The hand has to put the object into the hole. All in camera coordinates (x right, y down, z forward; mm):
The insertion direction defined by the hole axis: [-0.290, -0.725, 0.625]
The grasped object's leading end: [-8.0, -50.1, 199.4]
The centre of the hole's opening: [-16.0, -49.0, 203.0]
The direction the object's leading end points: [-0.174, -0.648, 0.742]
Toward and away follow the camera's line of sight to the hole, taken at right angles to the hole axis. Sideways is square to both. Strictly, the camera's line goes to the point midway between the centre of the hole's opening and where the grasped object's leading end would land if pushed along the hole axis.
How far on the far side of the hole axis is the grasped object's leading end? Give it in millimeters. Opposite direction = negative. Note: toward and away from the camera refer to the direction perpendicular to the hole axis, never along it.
-1.1
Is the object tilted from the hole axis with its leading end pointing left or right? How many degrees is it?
4 degrees right
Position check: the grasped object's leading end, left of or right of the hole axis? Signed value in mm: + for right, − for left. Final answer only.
7.9
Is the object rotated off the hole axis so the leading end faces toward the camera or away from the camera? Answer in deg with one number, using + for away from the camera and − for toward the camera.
10
